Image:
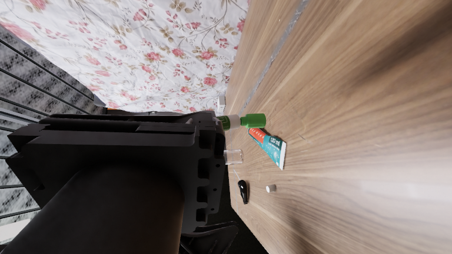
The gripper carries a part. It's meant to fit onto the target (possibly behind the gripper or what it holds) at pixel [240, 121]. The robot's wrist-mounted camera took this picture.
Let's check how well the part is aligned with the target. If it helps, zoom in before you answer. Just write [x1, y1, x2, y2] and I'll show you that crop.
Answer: [190, 70, 290, 170]
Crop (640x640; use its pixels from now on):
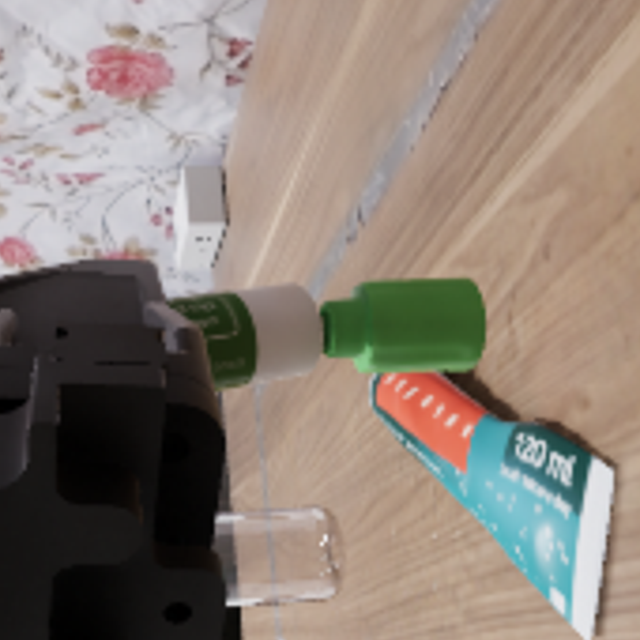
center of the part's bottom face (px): (298, 328)
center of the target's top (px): (324, 329)
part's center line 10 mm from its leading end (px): (251, 336)
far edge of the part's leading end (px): (274, 331)
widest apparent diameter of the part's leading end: 93 px
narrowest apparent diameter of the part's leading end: 50 px
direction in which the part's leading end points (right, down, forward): [0.87, -0.15, 0.47]
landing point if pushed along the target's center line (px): (321, 327)
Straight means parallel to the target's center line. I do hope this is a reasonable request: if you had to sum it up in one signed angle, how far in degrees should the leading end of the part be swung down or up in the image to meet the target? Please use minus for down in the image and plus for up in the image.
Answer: -6°
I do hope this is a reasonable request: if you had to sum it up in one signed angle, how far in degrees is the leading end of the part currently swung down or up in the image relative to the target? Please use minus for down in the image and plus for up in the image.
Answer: +6°
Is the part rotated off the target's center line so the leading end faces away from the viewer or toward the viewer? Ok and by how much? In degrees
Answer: 20° away
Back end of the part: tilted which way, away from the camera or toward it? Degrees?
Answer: Toward the camera, 20°
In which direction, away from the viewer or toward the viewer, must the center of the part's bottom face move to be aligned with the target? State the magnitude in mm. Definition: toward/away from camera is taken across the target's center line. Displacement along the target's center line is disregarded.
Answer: Can't tell exactly from this view: probably between 12.0 mm toward and 0.0 mm. I'd look again from closer, or from another side.
